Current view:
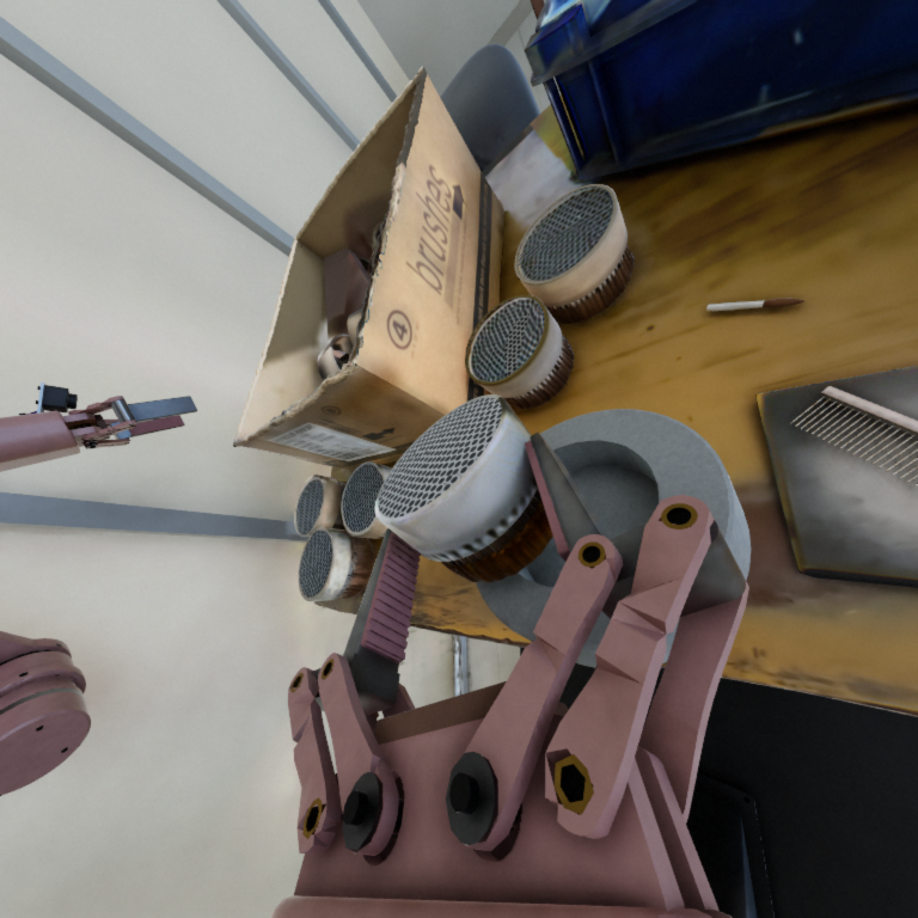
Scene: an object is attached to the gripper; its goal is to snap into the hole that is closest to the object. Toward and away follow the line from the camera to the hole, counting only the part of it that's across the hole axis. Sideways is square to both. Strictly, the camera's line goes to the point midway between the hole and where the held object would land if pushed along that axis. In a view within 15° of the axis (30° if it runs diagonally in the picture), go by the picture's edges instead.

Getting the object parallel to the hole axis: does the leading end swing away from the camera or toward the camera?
away

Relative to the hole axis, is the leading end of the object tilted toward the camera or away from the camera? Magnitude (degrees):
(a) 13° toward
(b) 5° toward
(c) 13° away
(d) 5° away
b

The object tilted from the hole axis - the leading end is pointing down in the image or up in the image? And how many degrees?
down, 5°

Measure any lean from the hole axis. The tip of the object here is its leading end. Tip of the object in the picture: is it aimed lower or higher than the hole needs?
lower

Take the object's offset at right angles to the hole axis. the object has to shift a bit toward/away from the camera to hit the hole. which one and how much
toward, 21.2 mm

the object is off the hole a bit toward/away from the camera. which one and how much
away, 21.2 mm

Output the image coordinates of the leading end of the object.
(502, 520)

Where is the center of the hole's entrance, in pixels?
(565, 505)

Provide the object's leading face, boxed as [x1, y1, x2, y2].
[450, 470, 564, 583]

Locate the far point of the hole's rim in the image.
(522, 473)

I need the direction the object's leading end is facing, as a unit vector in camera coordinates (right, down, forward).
[0.63, 0.67, 0.40]

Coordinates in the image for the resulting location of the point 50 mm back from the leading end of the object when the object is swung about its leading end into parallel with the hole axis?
(440, 470)

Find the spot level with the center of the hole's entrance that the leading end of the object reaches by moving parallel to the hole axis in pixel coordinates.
(507, 524)
